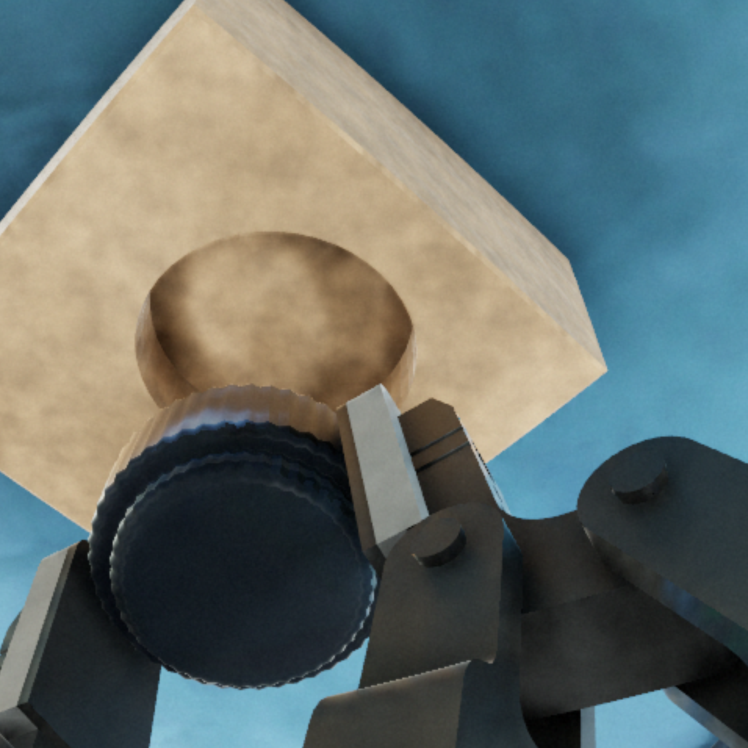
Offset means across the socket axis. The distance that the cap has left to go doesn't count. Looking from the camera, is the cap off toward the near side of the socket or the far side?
Far side

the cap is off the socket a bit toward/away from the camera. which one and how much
away, 15.7 mm

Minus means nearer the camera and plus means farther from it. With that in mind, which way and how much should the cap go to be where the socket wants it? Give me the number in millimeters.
-15.7 mm

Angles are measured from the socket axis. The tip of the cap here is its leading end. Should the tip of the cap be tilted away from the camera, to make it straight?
No

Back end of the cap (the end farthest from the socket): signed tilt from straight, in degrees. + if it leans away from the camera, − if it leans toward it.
-17°
